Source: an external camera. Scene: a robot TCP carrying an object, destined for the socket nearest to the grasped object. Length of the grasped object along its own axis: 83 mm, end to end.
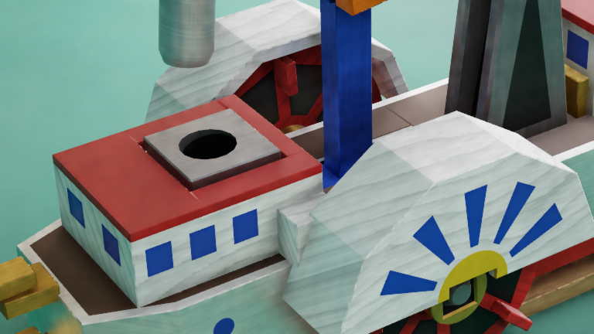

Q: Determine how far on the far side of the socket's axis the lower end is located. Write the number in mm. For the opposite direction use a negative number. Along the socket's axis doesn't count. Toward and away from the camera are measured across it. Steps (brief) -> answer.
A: Lower end at (186, 60), socket at (207, 144)
Gap along the axis ≈ 19.8 mm
Pushed straight in, it lands at (191, 128)
Its miss has a component of 17.0 px away from the camera
Scale that way ≈ 1.99 px/mm
Offset = 17.0 / 1.99 = 8.5 mm
=> 8.5

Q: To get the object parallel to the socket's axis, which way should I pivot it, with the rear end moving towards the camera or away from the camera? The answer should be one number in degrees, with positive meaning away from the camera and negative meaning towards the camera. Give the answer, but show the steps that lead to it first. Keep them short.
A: If it were straight, the object would be seen about 62° from end-on
It's seen about 71° from end-on
Its rear end leans 71 - 62 = 9° away from the camera, so its lower end points towards the camera
=> -9

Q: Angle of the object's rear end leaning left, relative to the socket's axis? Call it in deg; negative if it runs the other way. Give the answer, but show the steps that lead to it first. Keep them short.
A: Lower end at (186, 60)
10 mm back along its center line: (186, 22)
If it were straight, that would be at (183, 25)
The difference has a component of 3.9 px right
At about 4.03 px/mm, that's 3.9 / 4.03 = 1.0 mm
Its rear end leans asin(1.0 / 10) = 6° that way, so its lower end points left
=> -6

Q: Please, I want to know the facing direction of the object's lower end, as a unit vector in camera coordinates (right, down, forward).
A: [-0.05, 0.92, 0.38]

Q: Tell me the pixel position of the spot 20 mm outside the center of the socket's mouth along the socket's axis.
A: (202, 75)

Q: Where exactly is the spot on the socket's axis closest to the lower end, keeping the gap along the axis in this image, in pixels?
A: (202, 75)
